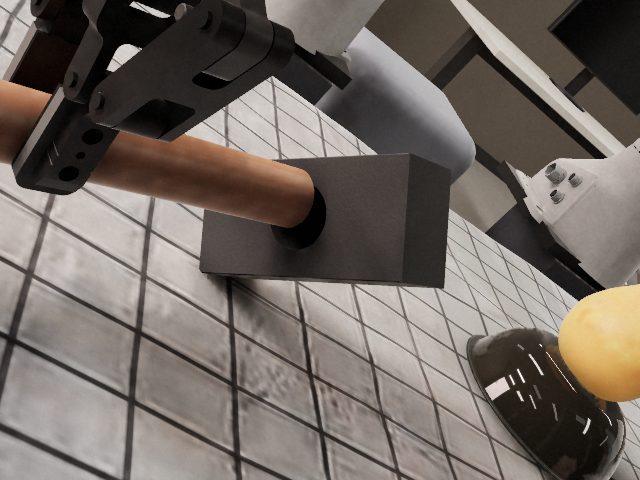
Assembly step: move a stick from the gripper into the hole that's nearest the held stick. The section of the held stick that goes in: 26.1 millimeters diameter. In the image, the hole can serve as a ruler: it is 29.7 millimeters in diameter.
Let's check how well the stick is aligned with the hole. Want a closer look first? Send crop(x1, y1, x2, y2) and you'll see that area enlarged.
crop(120, 90, 380, 350)
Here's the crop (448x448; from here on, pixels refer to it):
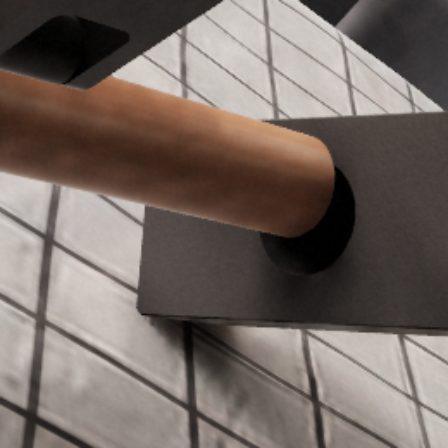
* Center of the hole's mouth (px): [306, 216]
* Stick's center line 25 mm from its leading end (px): [224, 166]
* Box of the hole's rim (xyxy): [259, 158, 355, 275]
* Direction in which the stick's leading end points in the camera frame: [0.69, 0.16, 0.71]
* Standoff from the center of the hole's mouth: 3.0 mm
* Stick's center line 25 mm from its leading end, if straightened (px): [238, 171]
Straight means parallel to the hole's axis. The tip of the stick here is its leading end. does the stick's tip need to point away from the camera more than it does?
yes
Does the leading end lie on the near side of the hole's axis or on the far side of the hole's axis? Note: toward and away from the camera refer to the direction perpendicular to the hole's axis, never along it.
Far side
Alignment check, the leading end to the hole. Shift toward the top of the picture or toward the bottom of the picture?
Down
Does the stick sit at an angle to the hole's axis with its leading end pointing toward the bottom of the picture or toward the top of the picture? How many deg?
Down, 0.7 degrees
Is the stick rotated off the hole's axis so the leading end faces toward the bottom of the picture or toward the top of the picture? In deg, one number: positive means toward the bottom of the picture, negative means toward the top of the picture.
0.7
